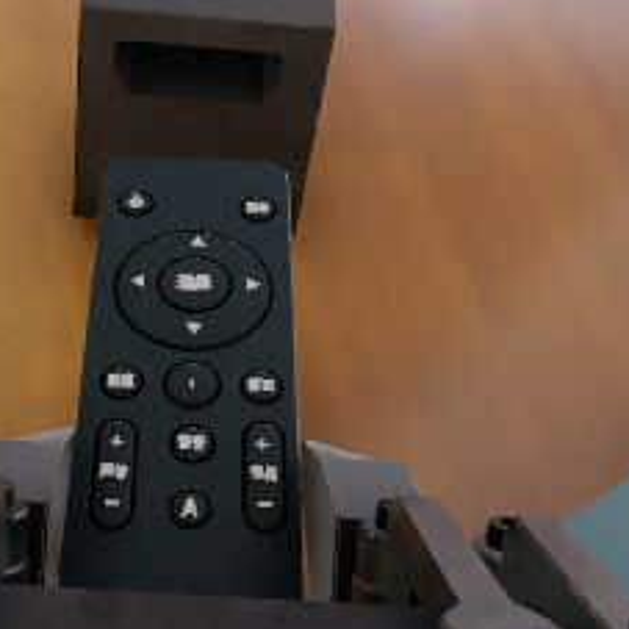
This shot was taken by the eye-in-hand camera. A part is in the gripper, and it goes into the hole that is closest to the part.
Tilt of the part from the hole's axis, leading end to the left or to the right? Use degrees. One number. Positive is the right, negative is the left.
0
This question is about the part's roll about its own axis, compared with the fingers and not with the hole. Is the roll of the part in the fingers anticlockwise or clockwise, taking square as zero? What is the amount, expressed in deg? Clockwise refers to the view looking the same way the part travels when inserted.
2° anticlockwise
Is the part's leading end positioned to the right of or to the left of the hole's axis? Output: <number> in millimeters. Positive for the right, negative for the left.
0.7
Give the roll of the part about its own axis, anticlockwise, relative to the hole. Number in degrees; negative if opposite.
3
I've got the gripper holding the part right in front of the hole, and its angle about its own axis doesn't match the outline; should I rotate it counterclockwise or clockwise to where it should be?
Rotate it 3° clockwise.
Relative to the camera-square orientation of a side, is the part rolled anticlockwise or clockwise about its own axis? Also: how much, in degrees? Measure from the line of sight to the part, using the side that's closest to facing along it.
0°
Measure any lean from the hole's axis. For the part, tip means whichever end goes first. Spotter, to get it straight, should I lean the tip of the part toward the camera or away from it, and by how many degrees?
Toward the camera, 2°
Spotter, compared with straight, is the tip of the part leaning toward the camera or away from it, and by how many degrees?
Away from the camera, 2°
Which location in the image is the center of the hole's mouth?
(198, 73)
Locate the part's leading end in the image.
(196, 183)
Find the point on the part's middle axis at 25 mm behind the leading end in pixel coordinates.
(192, 274)
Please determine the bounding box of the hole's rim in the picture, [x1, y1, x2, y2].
[113, 41, 286, 104]
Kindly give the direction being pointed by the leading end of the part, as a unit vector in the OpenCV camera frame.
[0.03, -0.64, 0.77]
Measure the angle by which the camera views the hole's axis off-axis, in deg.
41
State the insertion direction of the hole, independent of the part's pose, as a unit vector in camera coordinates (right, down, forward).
[0.03, -0.67, 0.74]
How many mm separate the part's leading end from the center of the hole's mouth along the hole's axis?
34.2 mm
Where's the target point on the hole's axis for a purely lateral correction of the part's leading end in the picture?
(192, 183)
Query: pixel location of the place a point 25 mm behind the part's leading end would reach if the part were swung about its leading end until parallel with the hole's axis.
(191, 277)
